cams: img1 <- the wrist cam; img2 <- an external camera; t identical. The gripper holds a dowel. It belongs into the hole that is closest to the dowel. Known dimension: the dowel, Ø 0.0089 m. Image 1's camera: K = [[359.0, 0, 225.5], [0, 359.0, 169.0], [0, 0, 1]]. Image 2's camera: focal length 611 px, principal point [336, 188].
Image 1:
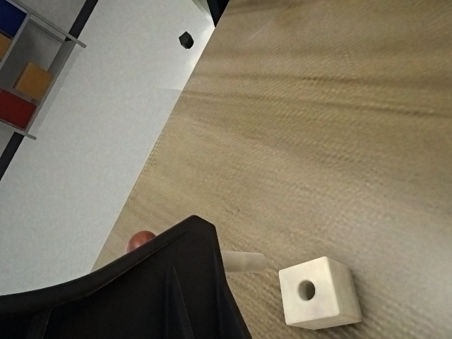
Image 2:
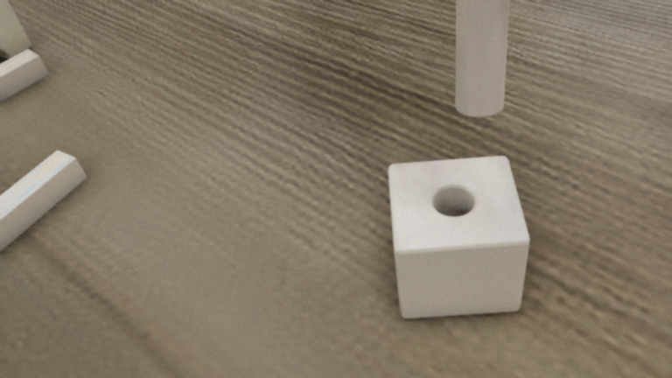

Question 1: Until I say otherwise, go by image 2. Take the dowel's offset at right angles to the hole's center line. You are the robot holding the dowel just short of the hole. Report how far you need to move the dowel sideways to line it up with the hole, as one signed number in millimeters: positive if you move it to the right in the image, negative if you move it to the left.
-4.9 mm

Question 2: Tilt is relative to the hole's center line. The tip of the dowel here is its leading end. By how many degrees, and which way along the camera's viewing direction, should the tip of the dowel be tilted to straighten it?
11° away from the camera

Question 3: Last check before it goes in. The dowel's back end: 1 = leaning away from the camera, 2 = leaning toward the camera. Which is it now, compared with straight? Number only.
1

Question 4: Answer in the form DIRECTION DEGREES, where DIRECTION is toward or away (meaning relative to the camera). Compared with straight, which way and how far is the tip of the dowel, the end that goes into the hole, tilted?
toward 11

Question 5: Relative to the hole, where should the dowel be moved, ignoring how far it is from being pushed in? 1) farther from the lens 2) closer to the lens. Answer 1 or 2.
1

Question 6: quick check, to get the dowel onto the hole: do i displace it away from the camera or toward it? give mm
away from the camera, 7.5 mm

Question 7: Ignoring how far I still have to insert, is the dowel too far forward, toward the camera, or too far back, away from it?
It's too far forward.
